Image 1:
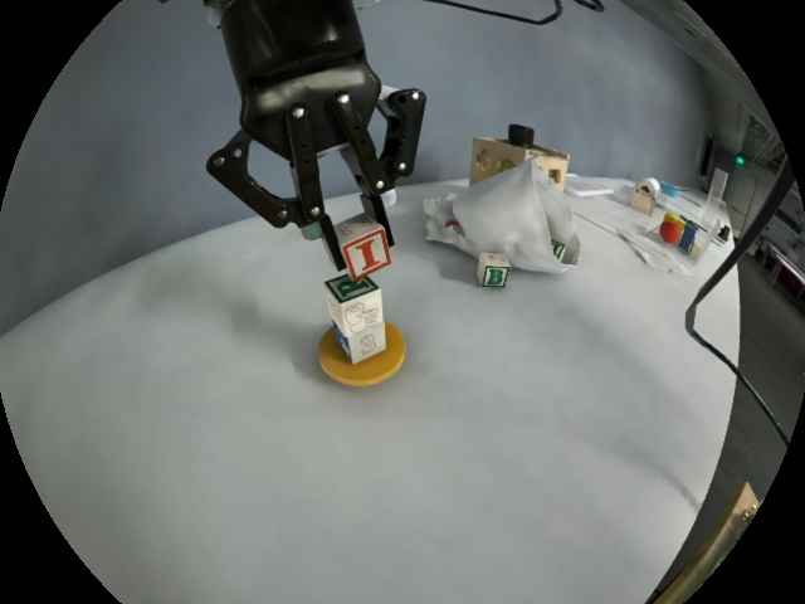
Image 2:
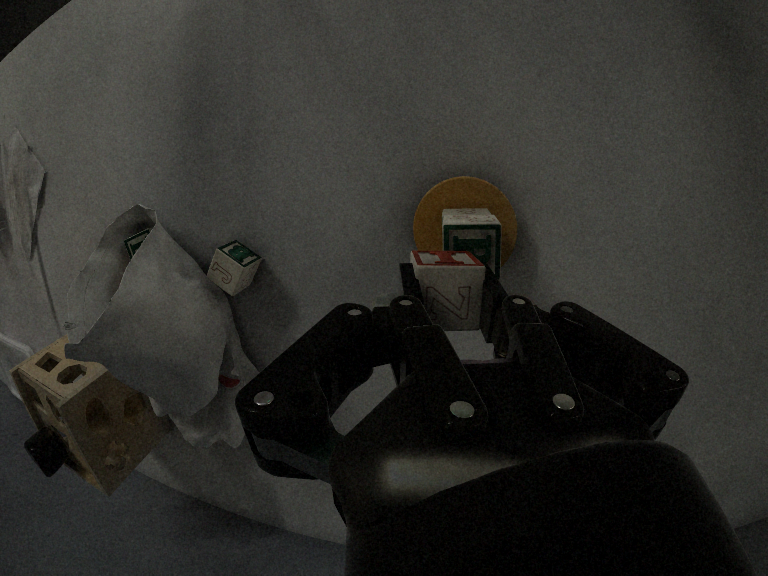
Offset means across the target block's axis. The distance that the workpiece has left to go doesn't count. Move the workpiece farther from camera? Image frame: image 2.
No
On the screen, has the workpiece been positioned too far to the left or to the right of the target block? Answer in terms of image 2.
It has been positioned too far to the left.
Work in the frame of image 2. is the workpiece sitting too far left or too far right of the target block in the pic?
too far left
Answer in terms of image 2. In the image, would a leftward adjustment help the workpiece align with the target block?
No
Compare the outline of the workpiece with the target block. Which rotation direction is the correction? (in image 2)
Counterclockwise
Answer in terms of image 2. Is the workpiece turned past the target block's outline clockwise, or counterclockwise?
clockwise
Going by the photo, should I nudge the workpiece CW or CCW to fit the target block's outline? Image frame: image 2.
Nudge it 3.9° CCW.
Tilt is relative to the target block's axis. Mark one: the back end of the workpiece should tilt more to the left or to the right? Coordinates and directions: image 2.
left
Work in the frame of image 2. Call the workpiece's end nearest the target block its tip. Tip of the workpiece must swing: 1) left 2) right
2
